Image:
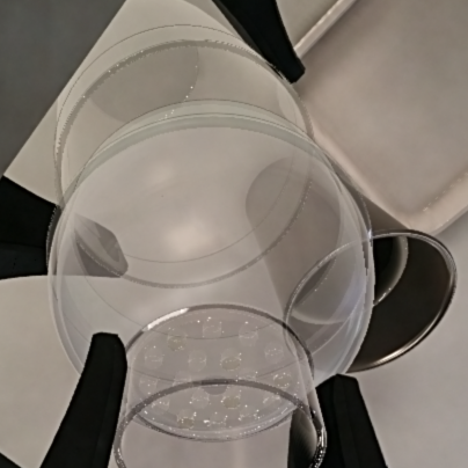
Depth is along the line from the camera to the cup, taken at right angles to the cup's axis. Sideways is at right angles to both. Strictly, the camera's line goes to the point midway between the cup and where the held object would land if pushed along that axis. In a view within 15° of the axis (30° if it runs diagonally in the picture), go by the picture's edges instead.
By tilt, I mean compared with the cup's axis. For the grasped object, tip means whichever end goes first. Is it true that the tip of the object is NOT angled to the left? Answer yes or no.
yes
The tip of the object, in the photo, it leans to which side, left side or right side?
right
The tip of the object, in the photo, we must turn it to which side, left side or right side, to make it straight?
left
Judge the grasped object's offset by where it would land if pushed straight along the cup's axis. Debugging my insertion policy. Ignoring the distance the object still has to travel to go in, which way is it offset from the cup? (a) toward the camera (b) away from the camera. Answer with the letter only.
b
